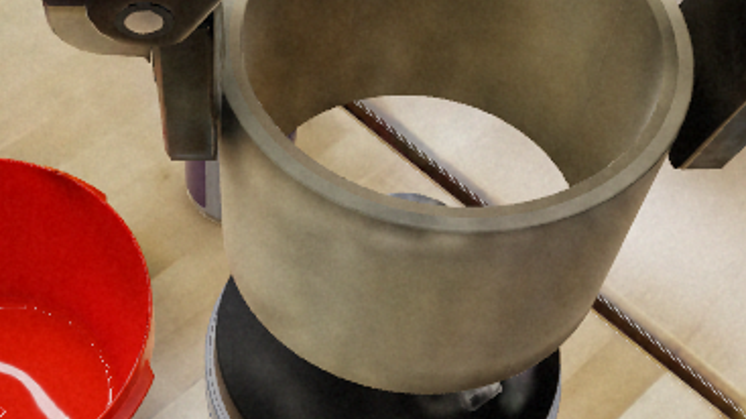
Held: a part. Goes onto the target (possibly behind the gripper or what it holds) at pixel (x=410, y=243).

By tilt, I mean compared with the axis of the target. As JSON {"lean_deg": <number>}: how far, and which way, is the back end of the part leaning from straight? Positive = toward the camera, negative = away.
{"lean_deg": 2}
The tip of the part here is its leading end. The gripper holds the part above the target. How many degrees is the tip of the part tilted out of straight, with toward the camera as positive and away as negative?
-2°
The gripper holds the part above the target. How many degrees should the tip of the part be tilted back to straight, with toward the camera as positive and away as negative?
+2°
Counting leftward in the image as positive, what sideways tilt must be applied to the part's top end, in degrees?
-2°
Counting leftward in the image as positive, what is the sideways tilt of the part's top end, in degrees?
2°
